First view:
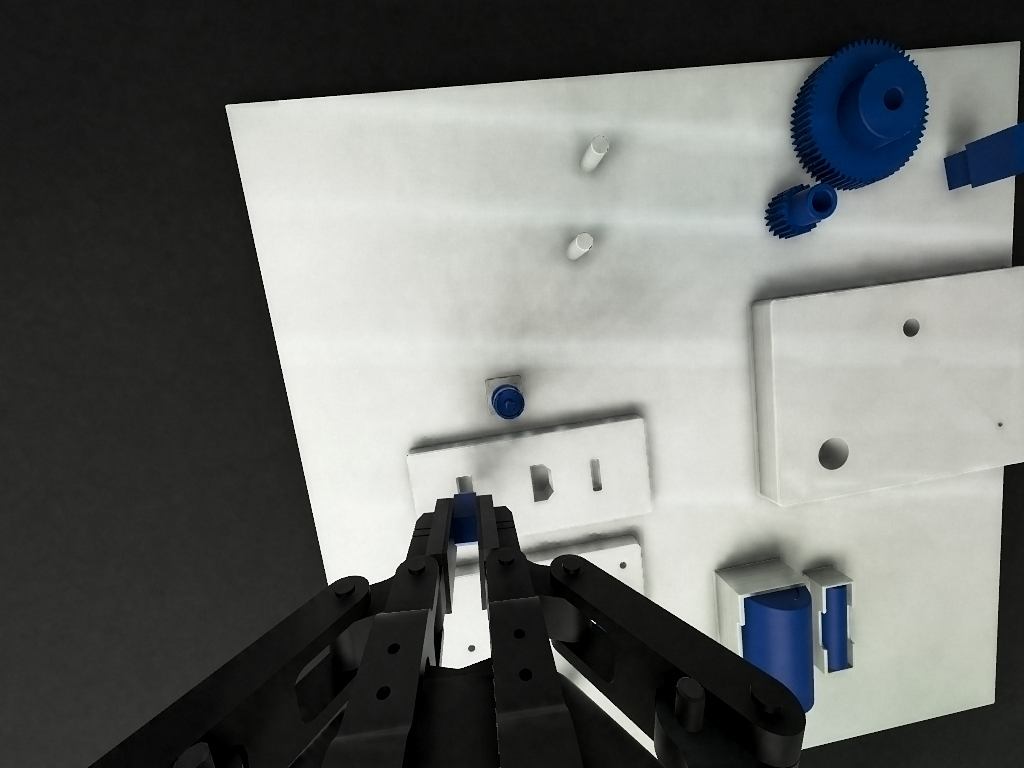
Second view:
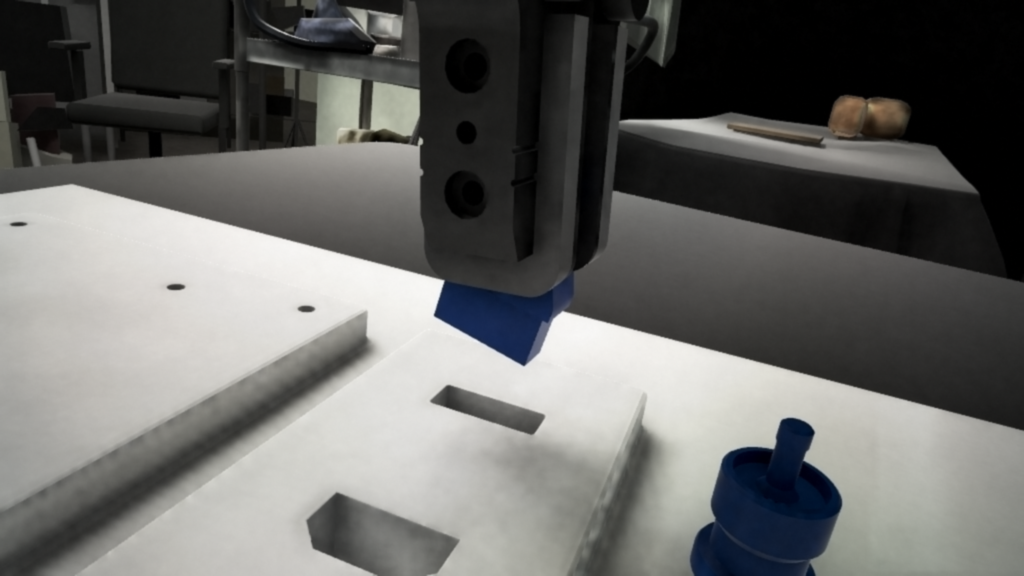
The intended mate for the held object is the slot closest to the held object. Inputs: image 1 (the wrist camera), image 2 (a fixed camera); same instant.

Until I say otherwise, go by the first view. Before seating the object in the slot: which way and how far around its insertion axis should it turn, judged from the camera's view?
counterclockwise 4.5°
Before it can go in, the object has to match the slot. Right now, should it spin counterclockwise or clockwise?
counterclockwise
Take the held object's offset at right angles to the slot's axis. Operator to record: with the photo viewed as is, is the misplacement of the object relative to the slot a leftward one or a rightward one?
Rightward
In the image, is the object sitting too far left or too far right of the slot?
Right
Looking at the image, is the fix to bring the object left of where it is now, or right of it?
The fix is to bring it left.
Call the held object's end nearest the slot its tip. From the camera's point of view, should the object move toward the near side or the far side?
Toward the near side.
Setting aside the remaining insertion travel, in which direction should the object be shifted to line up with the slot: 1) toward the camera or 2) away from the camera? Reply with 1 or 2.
1
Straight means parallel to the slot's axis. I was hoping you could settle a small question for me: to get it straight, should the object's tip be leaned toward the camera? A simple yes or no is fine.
Yes
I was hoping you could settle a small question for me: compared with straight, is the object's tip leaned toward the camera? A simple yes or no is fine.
No
